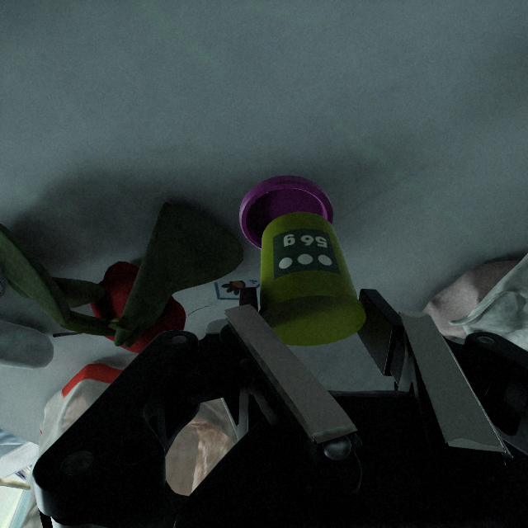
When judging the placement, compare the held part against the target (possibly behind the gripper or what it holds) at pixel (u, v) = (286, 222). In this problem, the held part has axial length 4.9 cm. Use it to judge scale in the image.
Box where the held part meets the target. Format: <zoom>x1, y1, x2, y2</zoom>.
<zoom>170, 160, 390, 380</zoom>
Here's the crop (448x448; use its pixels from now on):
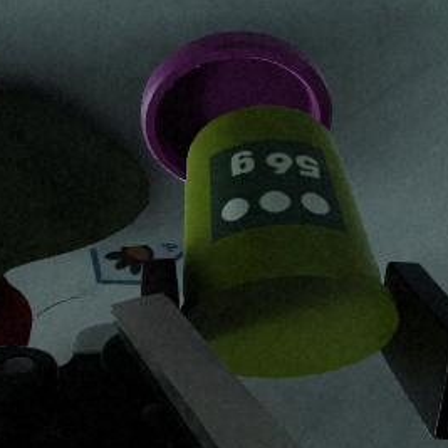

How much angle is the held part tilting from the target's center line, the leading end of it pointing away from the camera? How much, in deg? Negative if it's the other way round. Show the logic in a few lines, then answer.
If it were straight, the held part would be seen about 42° from end-on
It's seen about 50° from end-on
Its back end leans 50 - 42 = 8° farther from the camera, so its leading end points closer to the camera
Final answer: -8

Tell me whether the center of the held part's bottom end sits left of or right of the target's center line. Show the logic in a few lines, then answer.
Leading end at [260, 155], target at [237, 126]
Gap along the axis ≈ 12.3 mm
Pushed straight in, it lands at [257, 123]
Its miss has a component of 20.5 px right
Scale that way ≈ 3.83 px/mm
Offset = 20.5 / 3.83 = 5.4 mm
Final answer: right
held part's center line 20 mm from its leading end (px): [267, 220]
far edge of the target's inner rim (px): [243, 184]
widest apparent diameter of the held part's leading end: 148 px
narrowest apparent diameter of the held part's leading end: 96 px
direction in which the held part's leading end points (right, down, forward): [-0.02, -0.81, 0.59]
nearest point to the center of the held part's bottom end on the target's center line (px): [239, 157]
